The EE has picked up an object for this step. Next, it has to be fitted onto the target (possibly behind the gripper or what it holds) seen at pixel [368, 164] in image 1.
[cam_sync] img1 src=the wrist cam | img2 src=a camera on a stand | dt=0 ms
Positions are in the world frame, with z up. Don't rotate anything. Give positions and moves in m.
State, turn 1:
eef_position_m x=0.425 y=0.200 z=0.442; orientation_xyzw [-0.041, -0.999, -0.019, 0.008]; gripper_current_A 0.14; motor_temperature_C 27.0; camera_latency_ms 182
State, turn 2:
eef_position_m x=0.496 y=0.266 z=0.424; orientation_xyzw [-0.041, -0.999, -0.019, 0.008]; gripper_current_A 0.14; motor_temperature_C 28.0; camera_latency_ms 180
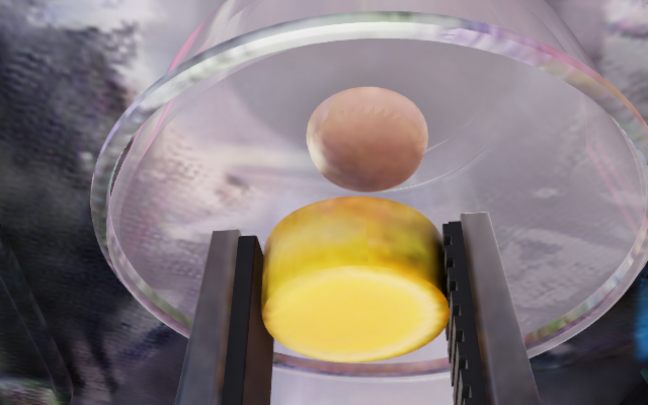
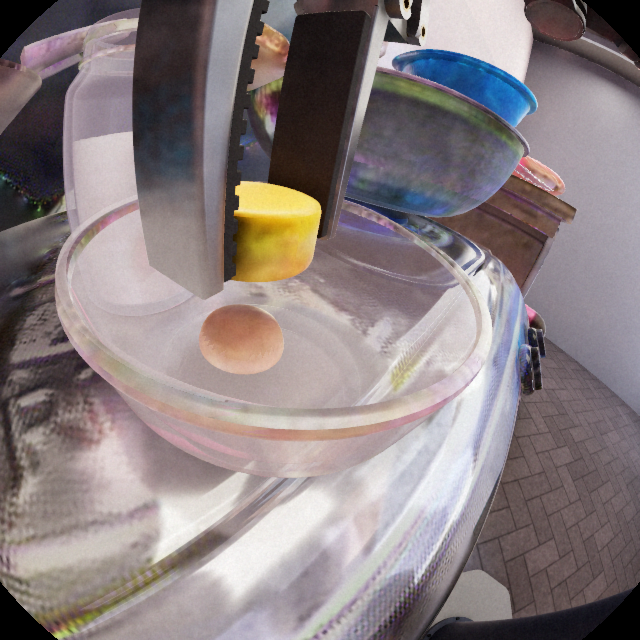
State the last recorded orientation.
[-0.041, -0.999, -0.019, 0.008]
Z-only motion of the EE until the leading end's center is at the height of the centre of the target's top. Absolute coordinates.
x=0.496 y=0.266 z=0.405
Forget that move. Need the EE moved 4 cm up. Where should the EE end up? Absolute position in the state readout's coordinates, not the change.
x=0.496 y=0.266 z=0.464
